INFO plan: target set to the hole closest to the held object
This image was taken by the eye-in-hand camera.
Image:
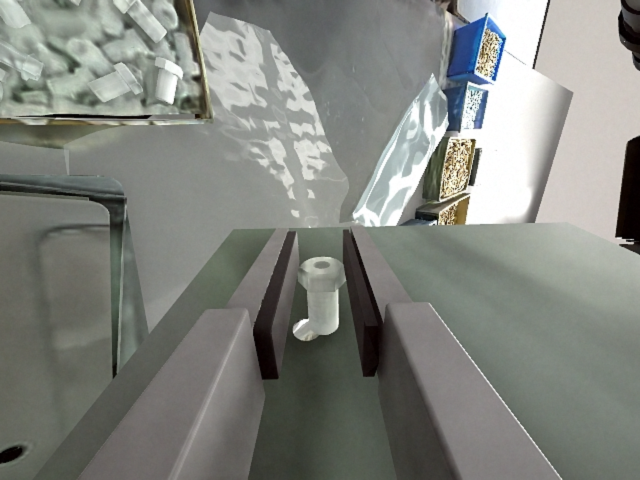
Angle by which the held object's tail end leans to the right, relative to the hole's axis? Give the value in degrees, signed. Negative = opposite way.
0
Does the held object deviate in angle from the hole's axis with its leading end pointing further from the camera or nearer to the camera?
Nearer
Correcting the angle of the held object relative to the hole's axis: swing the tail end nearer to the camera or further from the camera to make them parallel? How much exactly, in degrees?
Nearer, 9°
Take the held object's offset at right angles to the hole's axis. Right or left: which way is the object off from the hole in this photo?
It's off to the right.
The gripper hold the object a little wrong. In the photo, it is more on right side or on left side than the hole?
Right side
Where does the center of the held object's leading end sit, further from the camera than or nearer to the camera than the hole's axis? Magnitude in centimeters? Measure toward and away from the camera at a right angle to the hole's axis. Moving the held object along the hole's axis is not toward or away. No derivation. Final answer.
Nearer, 0.25 cm
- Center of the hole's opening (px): (307, 328)
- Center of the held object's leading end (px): (323, 325)
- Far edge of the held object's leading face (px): (322, 316)
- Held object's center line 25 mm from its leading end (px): (321, 264)
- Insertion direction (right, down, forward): [0.03, 0.88, 0.47]
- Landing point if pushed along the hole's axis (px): (324, 332)
